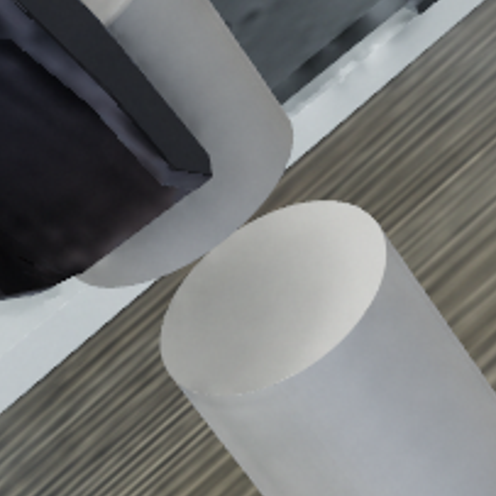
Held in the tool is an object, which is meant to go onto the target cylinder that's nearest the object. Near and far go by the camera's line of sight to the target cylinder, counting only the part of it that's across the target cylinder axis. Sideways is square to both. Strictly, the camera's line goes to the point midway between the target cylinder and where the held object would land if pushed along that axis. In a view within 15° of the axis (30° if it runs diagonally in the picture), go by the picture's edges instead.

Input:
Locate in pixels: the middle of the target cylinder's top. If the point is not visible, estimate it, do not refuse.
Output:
(271, 296)
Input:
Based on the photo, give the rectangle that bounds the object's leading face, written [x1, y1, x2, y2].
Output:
[64, 99, 293, 288]
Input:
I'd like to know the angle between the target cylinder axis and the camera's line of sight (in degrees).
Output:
54°
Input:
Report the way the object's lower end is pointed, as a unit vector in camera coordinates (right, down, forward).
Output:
[0.53, 0.70, 0.49]
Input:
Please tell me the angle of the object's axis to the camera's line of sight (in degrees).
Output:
60°
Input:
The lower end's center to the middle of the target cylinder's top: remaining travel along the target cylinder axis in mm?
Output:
18 mm
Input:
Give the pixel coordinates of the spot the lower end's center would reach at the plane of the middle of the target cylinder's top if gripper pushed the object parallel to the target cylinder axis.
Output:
(257, 300)
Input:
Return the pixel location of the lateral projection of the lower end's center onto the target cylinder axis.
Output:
(191, 187)
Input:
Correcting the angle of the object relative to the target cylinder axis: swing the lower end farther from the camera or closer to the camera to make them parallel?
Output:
farther
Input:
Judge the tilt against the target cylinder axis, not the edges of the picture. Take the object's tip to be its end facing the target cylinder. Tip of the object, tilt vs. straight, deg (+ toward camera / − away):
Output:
5°
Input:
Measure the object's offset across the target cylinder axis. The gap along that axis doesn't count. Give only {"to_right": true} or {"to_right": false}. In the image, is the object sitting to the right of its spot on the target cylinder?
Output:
{"to_right": false}
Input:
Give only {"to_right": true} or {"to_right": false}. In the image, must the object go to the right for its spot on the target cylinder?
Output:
{"to_right": true}
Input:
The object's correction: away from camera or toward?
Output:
Toward the camera.
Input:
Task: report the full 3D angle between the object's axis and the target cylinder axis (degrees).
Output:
5°
